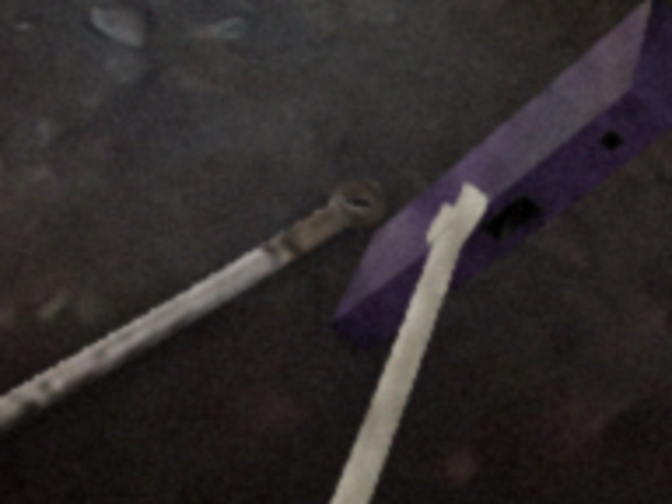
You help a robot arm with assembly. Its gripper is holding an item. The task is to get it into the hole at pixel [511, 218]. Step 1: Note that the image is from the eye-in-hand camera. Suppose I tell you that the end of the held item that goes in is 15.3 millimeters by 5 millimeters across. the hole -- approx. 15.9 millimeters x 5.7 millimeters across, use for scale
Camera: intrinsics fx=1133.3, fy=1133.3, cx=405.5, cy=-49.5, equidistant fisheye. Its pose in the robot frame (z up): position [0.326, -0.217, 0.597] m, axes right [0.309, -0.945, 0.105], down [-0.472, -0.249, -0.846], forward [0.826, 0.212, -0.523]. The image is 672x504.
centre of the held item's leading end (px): (464,199)
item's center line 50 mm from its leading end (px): (407,352)
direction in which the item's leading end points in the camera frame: [0.25, -0.38, 0.89]
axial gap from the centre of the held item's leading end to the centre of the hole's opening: 10 mm
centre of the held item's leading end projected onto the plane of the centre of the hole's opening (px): (476,169)
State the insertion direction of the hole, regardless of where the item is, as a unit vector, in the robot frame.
[1.00, 0.00, 0.00]
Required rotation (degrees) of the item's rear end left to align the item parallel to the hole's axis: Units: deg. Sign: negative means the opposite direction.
2
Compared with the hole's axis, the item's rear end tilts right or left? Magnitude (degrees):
right, 2°
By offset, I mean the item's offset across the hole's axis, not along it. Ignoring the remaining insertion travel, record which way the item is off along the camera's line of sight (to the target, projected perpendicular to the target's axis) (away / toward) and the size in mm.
Toward, 11 mm
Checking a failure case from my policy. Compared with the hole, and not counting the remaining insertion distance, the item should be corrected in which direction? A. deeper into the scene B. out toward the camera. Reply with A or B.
A
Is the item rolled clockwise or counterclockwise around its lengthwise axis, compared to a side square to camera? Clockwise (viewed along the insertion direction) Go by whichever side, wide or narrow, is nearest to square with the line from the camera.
clockwise
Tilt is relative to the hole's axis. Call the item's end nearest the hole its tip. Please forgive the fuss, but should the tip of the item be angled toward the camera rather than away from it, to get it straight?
Yes
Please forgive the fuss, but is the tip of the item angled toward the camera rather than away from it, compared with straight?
No
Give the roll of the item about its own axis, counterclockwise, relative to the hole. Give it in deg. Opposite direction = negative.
4
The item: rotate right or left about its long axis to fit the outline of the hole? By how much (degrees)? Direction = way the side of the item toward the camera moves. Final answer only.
right, 4°
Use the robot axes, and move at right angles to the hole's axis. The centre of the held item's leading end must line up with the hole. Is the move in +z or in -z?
-z
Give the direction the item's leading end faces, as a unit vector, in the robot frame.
[0.99, 0.05, -0.12]
